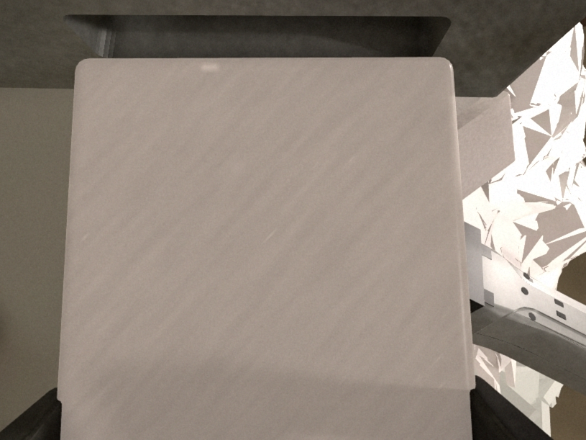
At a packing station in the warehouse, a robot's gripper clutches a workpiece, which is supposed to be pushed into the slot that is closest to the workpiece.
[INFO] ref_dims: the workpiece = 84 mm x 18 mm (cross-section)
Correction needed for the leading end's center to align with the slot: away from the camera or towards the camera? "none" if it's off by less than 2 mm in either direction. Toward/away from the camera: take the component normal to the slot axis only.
none
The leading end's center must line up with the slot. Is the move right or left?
left
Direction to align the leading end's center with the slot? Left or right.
left
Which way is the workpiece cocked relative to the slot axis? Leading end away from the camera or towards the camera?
towards
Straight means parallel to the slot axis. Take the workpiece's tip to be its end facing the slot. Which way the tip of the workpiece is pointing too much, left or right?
It points too much to the left.
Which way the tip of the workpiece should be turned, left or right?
It should be turned to the right.
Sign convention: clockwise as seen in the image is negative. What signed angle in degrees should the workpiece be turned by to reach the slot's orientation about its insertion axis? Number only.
6
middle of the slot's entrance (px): (254, 40)
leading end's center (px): (265, 68)
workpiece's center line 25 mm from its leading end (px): (266, 172)
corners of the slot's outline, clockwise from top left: (56, 14), (455, 16), (428, 63), (101, 58)
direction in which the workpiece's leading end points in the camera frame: [-0.01, -0.99, 0.14]
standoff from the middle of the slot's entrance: 7.2 mm
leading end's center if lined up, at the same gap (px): (252, 67)
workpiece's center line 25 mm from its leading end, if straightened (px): (259, 171)
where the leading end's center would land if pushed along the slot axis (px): (267, 40)
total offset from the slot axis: 3.2 mm
